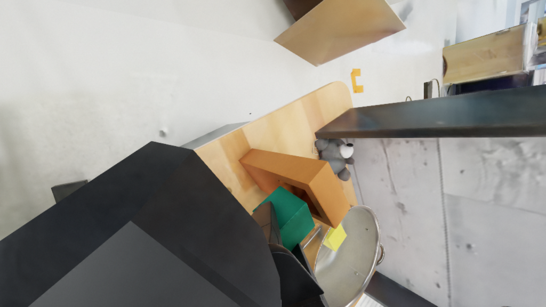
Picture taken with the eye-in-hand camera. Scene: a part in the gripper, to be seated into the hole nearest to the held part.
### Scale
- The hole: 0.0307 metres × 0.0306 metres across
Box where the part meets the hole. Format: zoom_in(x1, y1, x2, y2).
zoom_in(250, 140, 350, 240)
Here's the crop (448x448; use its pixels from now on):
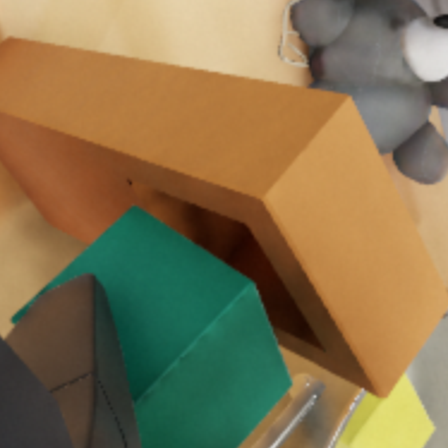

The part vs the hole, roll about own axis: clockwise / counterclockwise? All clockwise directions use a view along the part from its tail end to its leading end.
clockwise

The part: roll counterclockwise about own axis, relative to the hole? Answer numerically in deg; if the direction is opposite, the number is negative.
-11

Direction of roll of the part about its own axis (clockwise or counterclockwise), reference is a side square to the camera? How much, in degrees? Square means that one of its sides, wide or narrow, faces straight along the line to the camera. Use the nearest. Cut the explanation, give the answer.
36° counterclockwise

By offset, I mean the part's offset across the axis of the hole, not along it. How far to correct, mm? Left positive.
2.1 mm

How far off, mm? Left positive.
-2.1 mm

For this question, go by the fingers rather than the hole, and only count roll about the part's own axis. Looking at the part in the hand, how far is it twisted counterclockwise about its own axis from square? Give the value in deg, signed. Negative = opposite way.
-14

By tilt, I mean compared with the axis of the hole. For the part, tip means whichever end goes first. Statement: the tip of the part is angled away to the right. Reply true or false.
true

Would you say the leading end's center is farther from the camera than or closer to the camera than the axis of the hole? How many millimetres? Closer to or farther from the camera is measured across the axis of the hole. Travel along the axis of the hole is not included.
6.7 mm farther

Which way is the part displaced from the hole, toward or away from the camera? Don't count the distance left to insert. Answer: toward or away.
away
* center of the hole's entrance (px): [221, 261]
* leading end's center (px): [213, 291]
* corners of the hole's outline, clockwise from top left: [125, 178], [246, 224], [326, 352], [202, 290]
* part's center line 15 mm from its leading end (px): [152, 353]
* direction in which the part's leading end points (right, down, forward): [0.72, -0.59, 0.36]
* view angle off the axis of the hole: 73°
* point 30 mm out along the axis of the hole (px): [102, 403]
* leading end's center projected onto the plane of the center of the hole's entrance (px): [223, 278]
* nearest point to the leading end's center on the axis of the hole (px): [210, 274]
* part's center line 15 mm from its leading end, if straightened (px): [157, 358]
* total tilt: 4°
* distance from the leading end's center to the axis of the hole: 7.0 mm
